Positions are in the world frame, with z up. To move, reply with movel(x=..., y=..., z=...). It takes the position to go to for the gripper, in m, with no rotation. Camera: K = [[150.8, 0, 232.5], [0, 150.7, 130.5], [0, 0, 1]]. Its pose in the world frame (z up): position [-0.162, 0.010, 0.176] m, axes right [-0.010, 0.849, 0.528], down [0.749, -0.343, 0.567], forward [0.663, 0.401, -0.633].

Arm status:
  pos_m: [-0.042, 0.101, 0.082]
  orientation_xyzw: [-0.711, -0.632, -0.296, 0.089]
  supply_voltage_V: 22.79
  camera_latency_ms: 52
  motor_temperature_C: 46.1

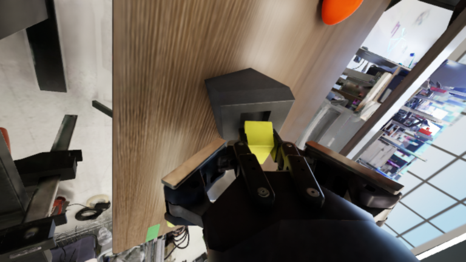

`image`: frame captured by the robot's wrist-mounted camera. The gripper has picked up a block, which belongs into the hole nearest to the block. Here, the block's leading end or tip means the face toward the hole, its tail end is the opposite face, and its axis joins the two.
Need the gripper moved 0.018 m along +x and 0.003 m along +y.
movel(x=-0.024, y=0.104, z=0.082)
